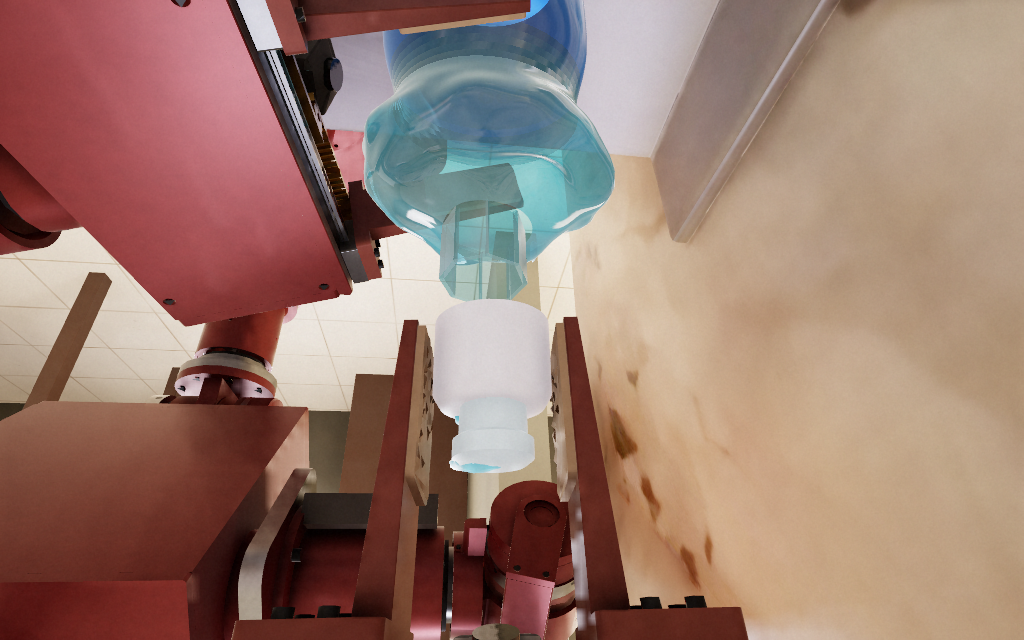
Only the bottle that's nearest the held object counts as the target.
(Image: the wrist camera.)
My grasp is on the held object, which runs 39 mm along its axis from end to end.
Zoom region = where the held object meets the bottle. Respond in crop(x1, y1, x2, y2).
crop(350, 220, 690, 560)
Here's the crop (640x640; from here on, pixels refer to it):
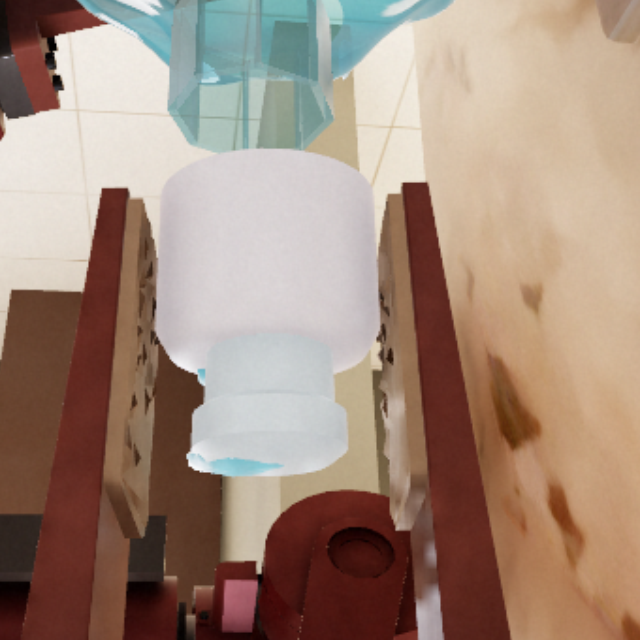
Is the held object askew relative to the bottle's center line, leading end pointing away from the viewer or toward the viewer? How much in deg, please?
Toward, 4.3°
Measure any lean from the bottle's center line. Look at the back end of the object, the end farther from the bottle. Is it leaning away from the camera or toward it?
Away
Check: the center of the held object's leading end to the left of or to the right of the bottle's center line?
Right
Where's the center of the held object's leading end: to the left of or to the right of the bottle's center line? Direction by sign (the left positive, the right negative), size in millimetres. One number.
-2.4
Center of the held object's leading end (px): x=267, y=201
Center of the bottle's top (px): x=251, y=115
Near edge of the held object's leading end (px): x=268, y=148
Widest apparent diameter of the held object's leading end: 212 px
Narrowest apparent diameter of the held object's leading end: 97 px
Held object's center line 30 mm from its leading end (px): x=268, y=403
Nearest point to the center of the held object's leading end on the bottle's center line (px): x=251, y=202
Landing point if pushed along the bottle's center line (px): x=267, y=114
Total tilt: 4.3°
